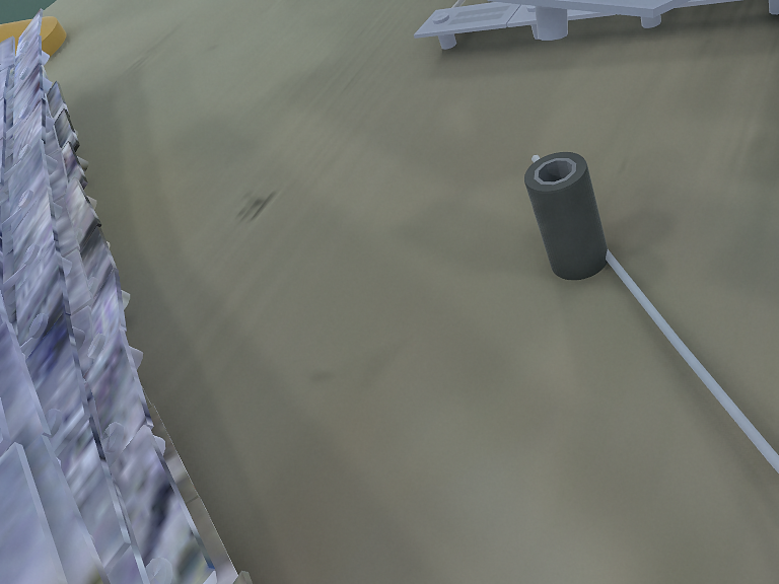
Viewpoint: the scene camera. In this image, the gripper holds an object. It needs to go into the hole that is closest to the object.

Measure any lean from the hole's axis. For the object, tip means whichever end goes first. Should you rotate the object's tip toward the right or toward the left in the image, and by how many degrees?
Toward the right, 11°
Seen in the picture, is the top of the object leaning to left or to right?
right
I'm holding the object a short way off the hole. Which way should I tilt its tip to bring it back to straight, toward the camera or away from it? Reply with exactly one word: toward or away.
away
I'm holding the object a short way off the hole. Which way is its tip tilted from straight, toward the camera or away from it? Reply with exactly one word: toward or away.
toward
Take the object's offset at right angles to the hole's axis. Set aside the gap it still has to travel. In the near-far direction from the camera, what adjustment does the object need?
Move it nearer the camera.
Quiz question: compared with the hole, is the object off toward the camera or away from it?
Away from it
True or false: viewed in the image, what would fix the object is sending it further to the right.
False
